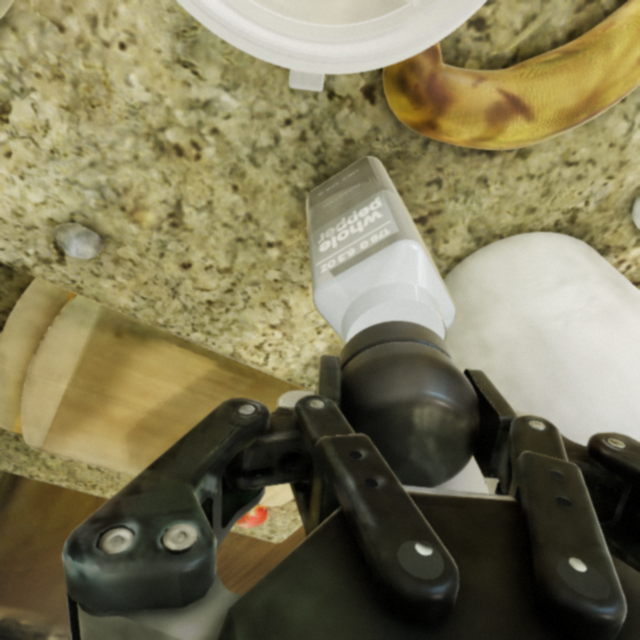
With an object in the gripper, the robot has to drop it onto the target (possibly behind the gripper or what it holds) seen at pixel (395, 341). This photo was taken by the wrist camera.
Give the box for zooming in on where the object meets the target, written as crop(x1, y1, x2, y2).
crop(220, 260, 530, 570)
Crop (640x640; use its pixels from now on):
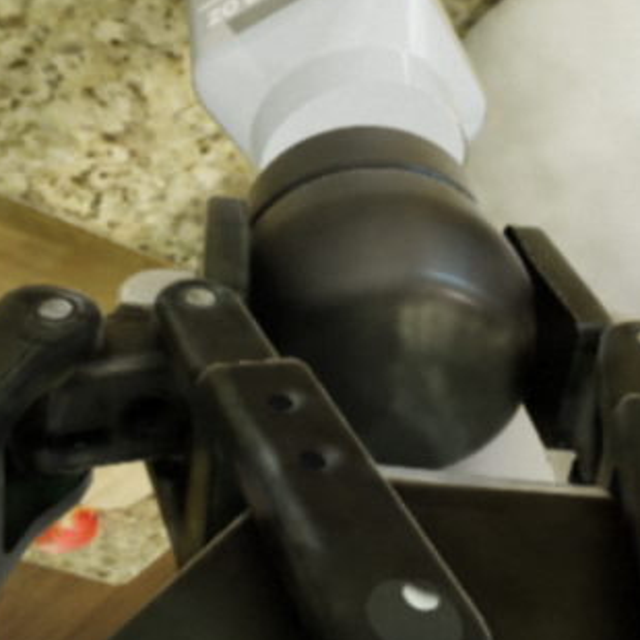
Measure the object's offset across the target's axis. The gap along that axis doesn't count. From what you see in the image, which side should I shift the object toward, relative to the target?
The right
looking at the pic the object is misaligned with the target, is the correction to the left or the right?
to the right
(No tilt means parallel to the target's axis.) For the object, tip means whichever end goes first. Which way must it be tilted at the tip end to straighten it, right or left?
left
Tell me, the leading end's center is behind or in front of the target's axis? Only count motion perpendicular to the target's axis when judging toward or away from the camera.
Behind
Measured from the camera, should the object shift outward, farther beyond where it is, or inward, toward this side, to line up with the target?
Inward
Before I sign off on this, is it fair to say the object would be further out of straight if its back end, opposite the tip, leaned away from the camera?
No
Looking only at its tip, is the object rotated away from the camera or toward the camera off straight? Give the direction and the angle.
Away from the camera, 9°
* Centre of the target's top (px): (363,168)
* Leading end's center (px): (358,229)
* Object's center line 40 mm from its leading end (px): (386,379)
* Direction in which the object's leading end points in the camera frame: [0.04, -0.49, 0.87]
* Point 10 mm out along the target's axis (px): (372,201)
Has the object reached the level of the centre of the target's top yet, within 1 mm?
No
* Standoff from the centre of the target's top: 11.1 mm
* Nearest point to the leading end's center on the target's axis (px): (374,205)
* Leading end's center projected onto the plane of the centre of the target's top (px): (348,191)
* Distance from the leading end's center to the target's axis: 6.6 mm
